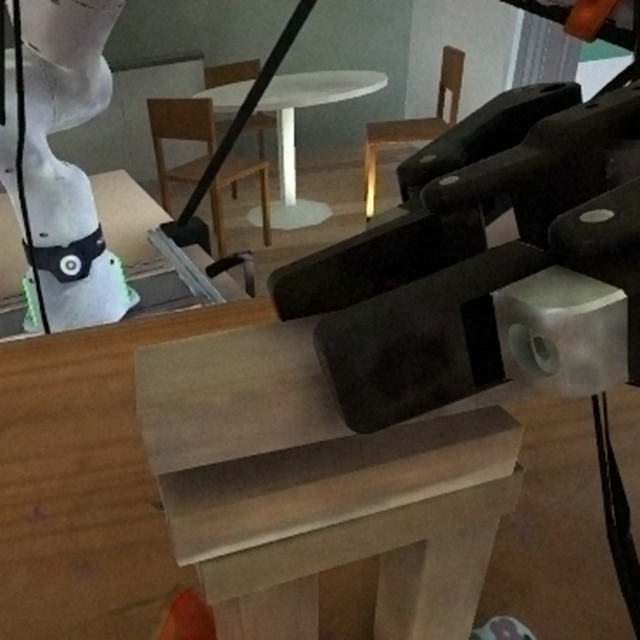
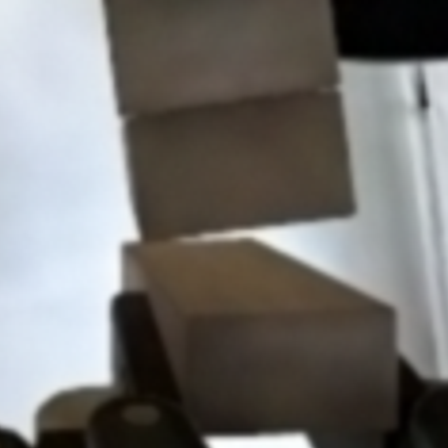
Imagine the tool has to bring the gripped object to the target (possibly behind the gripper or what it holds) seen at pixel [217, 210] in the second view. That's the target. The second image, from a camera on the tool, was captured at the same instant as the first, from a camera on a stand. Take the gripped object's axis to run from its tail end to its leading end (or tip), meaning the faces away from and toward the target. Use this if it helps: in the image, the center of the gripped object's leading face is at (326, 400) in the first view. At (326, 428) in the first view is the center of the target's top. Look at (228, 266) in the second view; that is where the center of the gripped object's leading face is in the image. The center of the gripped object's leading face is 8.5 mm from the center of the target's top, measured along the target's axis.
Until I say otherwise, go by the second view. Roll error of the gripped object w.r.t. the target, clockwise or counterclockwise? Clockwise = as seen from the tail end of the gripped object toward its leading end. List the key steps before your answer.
Across its leading end, its midline runs from (145, 269) to (310, 264)
Matched to the target, that would run from (144, 268) to (312, 265)
So it's rolled about 5° clockwise
Answer: clockwise
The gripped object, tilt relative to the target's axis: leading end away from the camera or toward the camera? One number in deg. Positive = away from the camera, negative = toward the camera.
-1
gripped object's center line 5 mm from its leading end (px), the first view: (324, 379)
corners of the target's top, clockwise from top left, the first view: (145, 431), (446, 357), (530, 426), (166, 523)
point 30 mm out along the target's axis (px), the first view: (327, 310)
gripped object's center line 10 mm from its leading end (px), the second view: (229, 334)
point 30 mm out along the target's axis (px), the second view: (243, 411)
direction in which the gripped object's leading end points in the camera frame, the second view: [-0.03, -1.00, -0.07]
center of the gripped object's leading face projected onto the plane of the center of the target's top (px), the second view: (220, 210)
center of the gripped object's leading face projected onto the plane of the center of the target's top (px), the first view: (325, 430)
